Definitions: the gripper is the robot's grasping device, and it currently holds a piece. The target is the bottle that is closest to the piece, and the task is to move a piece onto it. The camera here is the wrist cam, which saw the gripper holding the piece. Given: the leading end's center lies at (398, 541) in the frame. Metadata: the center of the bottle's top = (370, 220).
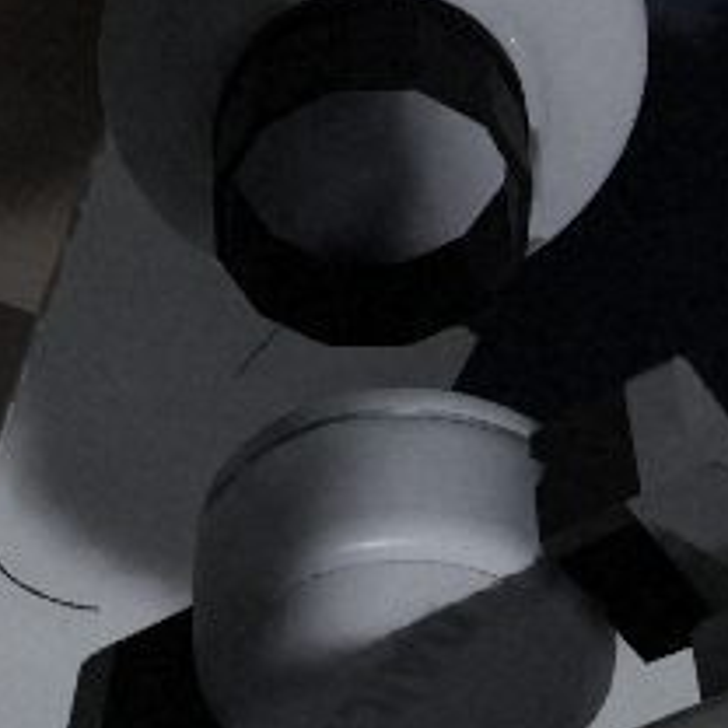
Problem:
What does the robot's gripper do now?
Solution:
Shift the piece 2.1 mm left and 17.8 mm toward the camera. Then slide it straight on.
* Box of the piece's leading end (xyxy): [197, 384, 605, 675]
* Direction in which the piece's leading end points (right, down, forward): [0.07, -0.66, 0.75]
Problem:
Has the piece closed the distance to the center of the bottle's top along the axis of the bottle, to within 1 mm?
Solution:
No
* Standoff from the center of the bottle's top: 30.9 mm
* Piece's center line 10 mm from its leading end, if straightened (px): (401, 614)
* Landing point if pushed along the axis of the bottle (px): (392, 352)
